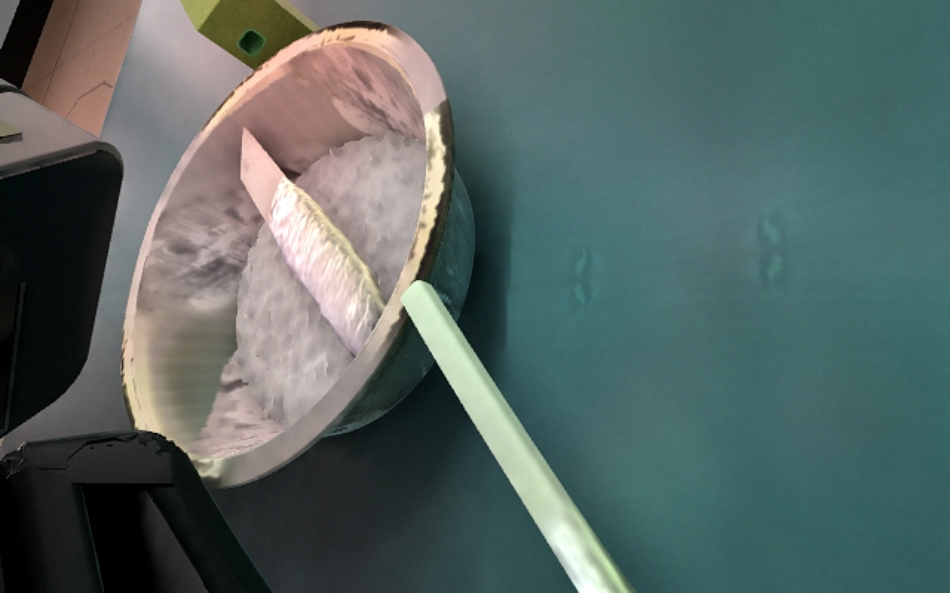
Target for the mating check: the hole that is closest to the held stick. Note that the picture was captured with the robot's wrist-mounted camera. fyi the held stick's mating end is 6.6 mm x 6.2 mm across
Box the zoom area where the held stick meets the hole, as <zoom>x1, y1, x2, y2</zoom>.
<zoom>20, 0, 600, 580</zoom>
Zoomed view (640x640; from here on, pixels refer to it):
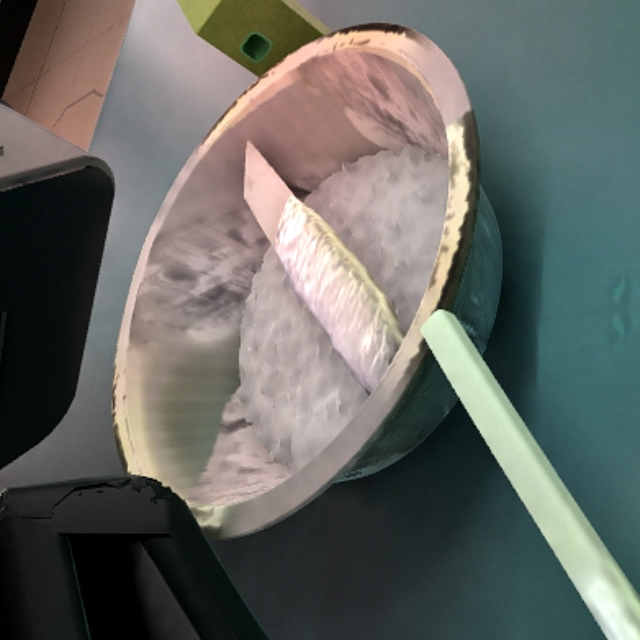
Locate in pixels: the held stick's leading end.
[436, 322]
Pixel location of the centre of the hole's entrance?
[256, 47]
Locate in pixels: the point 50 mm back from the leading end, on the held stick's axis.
[581, 537]
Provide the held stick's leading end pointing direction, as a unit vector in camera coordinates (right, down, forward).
[-0.48, -0.64, 0.61]
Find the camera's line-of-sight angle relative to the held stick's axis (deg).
49°
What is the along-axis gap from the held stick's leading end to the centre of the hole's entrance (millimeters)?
143.3 mm
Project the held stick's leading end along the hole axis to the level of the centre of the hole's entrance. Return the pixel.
[244, 30]
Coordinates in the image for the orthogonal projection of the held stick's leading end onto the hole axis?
[449, 338]
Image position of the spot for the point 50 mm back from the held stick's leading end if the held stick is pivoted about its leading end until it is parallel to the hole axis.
[580, 538]
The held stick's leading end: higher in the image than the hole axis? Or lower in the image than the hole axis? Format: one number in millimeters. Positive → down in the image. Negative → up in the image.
-5.7
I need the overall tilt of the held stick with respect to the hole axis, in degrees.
0°
